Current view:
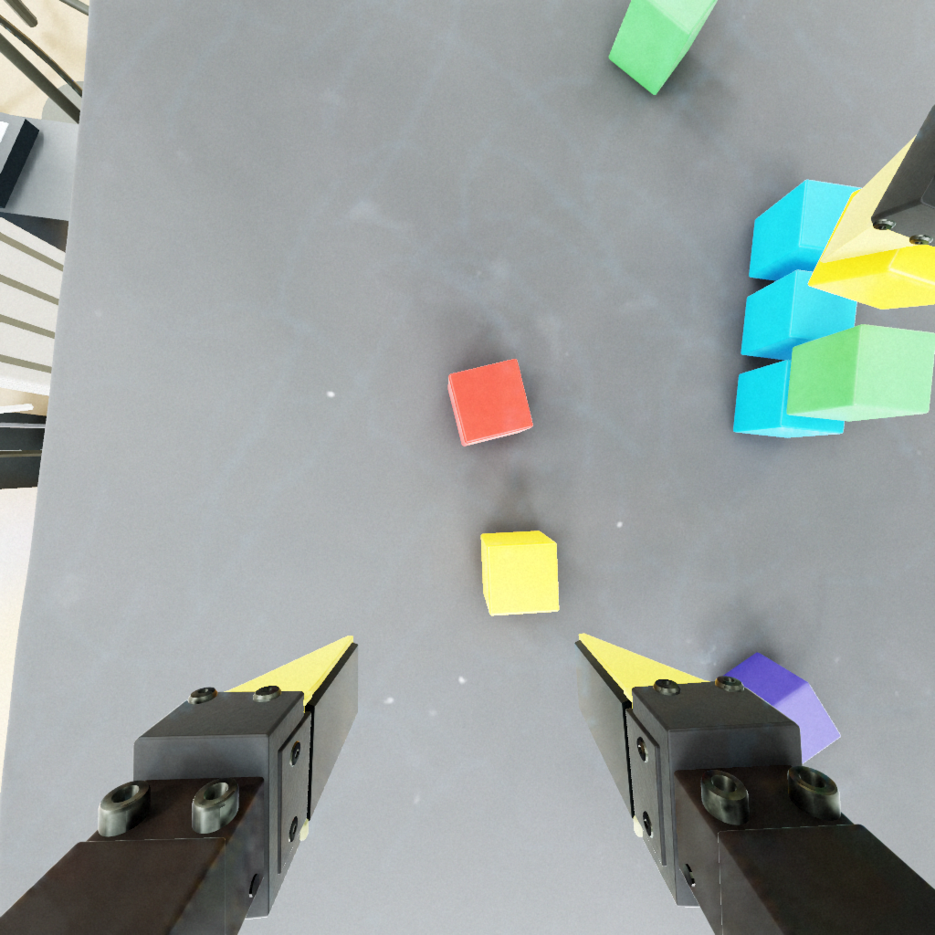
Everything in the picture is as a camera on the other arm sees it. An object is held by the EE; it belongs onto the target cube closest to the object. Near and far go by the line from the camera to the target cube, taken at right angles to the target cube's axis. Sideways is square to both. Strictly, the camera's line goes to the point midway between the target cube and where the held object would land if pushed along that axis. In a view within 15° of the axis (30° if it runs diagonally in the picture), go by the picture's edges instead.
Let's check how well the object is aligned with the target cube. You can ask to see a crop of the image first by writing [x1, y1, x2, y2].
[605, 80, 935, 410]
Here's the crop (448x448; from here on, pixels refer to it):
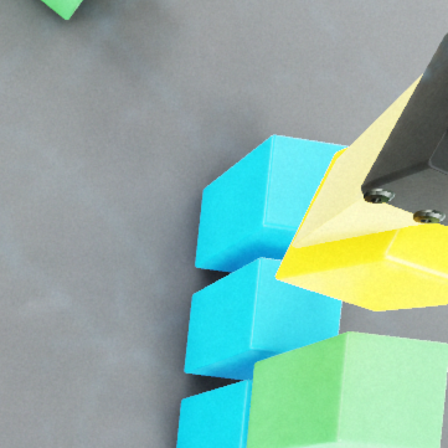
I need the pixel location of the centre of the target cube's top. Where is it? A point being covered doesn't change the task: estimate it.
(299, 308)
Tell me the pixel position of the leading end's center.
(355, 234)
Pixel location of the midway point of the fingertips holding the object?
(376, 228)
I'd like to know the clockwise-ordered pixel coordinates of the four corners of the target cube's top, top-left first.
(260, 255), (348, 267), (338, 360), (250, 348)
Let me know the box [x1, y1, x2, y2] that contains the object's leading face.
[271, 150, 443, 312]
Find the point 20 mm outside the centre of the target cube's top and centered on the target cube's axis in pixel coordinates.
(365, 280)
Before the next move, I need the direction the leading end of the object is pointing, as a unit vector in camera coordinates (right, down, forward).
[0.02, -0.29, 0.96]
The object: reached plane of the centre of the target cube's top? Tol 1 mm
No
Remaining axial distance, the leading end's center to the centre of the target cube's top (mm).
36.6 mm
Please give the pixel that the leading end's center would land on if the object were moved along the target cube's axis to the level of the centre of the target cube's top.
(235, 294)
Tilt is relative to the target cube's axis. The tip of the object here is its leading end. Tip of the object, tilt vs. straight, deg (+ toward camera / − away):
-11°
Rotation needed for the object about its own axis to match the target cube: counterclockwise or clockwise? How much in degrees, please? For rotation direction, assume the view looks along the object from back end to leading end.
Counterclockwise, 10 degrees
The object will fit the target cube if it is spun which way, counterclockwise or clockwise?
counterclockwise
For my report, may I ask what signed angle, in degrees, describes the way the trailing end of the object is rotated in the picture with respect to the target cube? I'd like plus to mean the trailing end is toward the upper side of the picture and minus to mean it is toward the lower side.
-13°
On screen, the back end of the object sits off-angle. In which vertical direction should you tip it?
Up
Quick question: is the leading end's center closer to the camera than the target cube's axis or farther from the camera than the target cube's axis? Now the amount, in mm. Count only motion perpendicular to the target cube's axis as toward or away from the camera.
Closer, 18.3 mm
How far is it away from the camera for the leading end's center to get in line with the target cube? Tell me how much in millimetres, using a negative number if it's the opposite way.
18.3
